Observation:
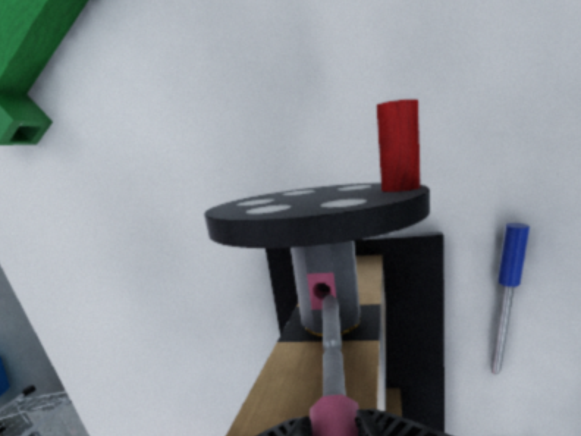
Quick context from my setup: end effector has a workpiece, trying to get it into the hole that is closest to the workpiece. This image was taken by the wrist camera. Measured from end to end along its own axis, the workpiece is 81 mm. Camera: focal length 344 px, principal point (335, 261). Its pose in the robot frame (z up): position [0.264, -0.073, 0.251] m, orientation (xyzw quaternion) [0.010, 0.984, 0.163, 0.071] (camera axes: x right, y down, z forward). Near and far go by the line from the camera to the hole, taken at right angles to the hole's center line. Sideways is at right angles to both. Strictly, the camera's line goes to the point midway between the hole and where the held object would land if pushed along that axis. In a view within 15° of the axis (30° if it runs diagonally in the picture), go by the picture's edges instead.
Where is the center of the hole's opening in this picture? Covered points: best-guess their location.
(322, 291)
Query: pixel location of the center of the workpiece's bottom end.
(329, 297)
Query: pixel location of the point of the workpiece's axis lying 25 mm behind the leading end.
(331, 337)
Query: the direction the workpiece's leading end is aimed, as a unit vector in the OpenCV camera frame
[-0.04, -0.43, 0.90]
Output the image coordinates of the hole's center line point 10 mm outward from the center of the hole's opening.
(317, 301)
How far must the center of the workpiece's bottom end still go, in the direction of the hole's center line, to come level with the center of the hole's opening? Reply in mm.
4.7 mm
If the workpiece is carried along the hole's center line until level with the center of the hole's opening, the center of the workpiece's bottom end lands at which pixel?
(331, 292)
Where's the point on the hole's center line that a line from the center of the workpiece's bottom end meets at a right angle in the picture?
(320, 296)
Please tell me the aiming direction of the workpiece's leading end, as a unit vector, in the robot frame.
[0.17, -0.12, -0.98]
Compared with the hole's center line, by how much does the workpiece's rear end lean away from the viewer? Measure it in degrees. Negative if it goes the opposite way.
2
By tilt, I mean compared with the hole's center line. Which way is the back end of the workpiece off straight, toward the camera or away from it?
Away from the camera, by 2°.
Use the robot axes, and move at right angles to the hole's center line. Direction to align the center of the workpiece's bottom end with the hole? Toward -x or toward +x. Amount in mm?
+x, 3.9 mm
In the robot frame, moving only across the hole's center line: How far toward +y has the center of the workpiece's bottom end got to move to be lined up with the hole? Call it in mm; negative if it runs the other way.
-0.6
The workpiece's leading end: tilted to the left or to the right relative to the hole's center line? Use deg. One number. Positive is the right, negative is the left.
-12
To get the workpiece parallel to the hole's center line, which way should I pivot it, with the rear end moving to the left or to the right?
left
